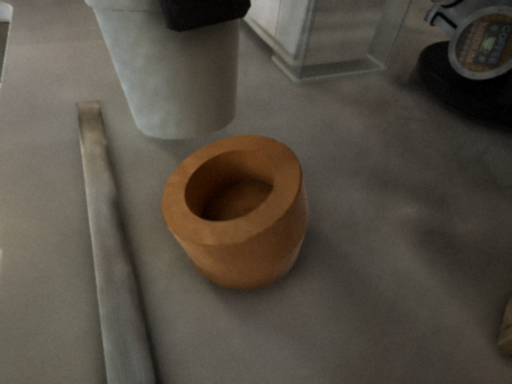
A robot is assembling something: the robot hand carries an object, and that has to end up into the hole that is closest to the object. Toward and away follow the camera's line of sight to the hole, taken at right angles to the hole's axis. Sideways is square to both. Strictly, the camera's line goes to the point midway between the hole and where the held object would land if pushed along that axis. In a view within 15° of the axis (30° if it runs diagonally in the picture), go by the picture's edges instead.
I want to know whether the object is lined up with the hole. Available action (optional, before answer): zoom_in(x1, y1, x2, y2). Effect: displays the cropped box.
zoom_in(70, 0, 380, 310)
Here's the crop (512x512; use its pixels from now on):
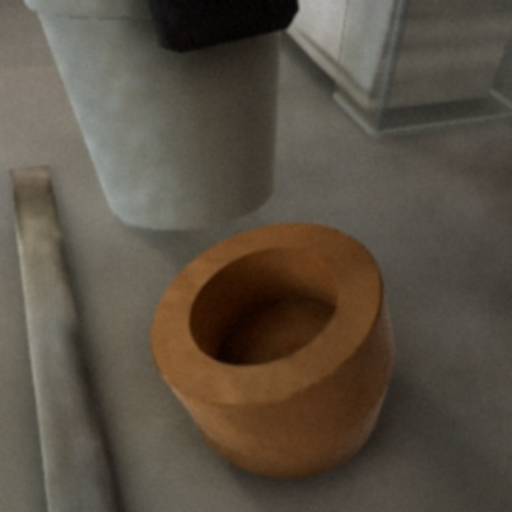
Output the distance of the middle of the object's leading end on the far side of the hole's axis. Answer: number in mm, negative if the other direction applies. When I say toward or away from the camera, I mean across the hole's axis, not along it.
4.6
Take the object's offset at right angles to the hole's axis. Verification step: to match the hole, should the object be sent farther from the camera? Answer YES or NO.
NO
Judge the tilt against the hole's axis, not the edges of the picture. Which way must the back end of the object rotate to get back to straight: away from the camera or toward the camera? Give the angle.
Toward the camera, 6.4°
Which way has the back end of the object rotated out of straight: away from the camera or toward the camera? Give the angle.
Away from the camera, 6.4°
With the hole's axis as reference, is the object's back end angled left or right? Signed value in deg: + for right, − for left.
15.3
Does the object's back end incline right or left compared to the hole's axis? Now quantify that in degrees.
right, 15.3°
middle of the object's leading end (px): (194, 192)
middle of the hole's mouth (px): (262, 301)
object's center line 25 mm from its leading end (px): (175, 73)
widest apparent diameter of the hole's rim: 156 px
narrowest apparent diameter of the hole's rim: 109 px
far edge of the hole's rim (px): (241, 256)
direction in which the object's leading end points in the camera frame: [0.02, 0.79, 0.61]
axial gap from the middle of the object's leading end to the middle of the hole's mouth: 35.1 mm
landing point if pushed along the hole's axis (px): (243, 296)
